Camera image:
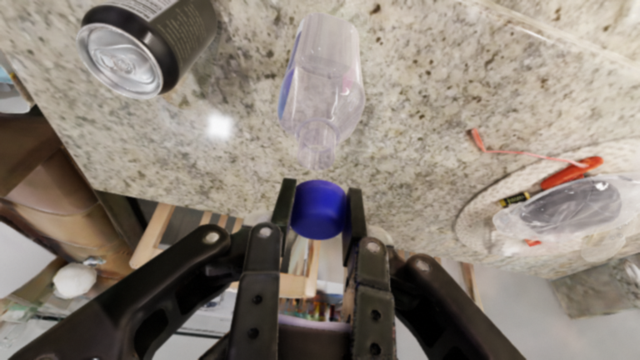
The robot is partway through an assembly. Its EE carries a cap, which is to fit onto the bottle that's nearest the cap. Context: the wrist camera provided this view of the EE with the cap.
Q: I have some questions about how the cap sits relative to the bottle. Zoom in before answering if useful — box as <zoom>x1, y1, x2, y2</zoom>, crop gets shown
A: <zoom>270, 120, 410, 260</zoom>
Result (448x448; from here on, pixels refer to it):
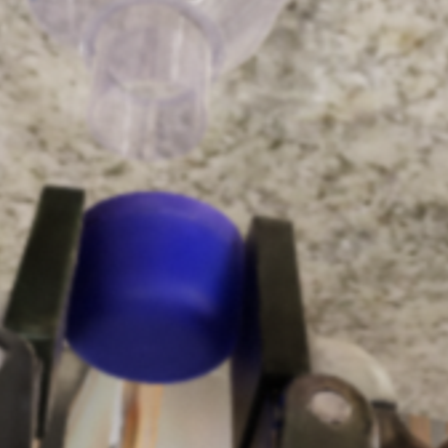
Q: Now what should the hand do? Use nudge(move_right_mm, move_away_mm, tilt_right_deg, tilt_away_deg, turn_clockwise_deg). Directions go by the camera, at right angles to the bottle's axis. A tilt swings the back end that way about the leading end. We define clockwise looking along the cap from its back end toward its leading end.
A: nudge(-4.2, 2.4, 1, 1, 0)
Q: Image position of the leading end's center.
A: x=157, y=247
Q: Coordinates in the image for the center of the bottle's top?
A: x=146, y=120
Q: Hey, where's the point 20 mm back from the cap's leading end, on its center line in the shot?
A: x=147, y=347
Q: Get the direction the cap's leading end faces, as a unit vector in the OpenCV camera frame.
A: [0.08, -0.75, 0.65]
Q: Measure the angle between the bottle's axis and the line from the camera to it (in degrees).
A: 45°
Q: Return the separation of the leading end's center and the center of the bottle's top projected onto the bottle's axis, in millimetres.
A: 34 mm
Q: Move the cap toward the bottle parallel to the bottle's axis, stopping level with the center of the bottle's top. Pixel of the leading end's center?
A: x=167, y=113
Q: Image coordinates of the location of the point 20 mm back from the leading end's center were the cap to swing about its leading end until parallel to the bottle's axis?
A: x=150, y=348
